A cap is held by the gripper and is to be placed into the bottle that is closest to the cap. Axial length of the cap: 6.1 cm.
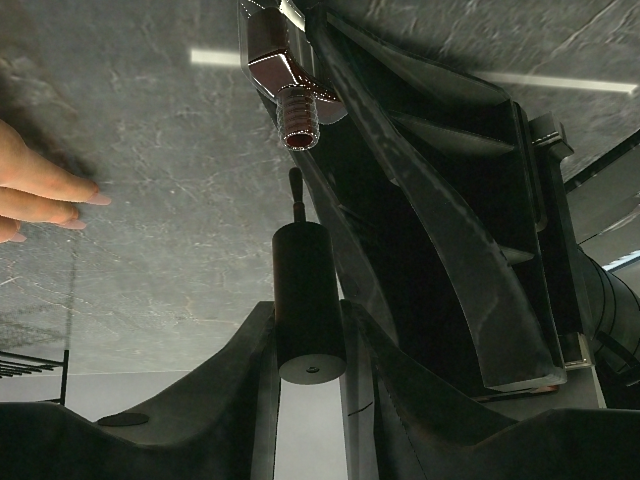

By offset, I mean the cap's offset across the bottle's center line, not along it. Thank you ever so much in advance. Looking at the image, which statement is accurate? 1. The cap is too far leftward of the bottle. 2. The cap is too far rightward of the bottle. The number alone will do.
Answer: 1

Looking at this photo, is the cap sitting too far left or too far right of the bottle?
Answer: It's sitting too far left.

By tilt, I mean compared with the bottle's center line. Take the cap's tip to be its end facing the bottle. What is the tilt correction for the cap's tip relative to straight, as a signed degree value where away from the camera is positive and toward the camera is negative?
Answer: -18°

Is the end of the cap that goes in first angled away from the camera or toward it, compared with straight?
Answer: away
